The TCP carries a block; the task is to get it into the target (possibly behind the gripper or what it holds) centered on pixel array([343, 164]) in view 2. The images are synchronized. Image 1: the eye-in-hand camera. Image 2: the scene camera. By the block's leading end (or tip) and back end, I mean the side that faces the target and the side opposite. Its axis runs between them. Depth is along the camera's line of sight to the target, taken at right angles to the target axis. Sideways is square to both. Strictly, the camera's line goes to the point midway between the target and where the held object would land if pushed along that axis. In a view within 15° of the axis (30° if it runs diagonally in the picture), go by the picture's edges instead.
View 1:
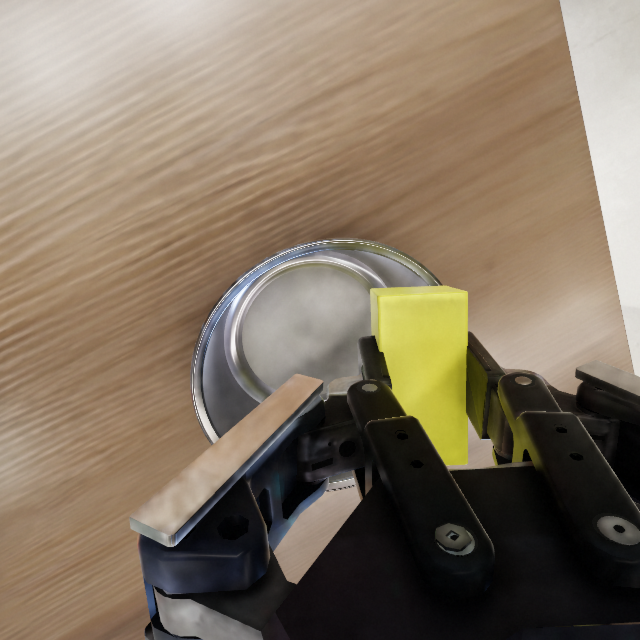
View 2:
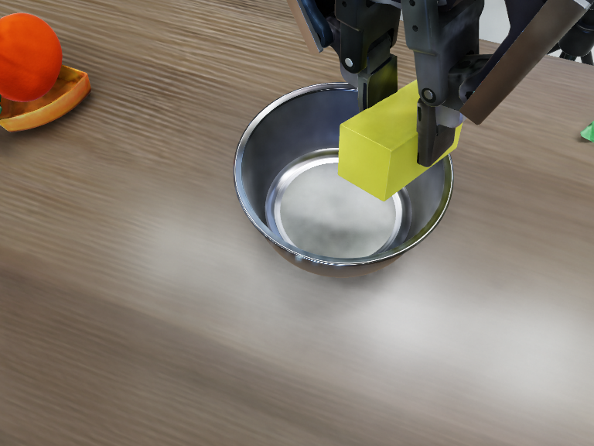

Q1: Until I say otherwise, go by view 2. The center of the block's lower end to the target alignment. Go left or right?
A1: left
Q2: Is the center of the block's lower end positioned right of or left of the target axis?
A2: right
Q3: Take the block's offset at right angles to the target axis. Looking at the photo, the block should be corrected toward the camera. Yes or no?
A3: No
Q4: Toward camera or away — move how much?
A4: 4.2 mm away from the camera.
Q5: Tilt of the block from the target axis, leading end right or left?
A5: right
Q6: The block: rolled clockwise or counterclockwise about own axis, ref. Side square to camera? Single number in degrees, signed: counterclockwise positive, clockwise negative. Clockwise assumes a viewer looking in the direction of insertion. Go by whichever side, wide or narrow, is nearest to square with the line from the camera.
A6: -32.4
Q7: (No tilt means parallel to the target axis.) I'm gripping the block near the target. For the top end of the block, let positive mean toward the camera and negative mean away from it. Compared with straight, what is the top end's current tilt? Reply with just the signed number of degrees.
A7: -17.0
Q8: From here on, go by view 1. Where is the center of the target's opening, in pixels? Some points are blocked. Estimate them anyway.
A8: (336, 378)
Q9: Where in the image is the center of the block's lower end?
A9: (409, 362)
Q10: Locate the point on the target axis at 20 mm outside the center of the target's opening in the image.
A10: (349, 402)
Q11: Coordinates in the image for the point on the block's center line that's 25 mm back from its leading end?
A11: (422, 380)
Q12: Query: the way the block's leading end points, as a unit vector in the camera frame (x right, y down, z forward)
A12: [0.01, -0.16, 0.99]
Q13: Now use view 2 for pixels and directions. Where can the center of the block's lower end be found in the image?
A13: (398, 161)
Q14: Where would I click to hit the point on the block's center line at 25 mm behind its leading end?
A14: (404, 118)
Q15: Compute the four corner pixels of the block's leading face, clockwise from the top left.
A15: (336, 176), (410, 126), (457, 148), (384, 203)
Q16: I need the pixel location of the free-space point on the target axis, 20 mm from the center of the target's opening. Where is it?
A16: (345, 140)
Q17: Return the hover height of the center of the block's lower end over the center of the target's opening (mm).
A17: 15.5 mm
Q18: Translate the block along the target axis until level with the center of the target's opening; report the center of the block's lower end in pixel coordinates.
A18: (393, 179)
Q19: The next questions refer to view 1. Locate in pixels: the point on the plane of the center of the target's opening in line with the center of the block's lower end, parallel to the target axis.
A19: (394, 346)
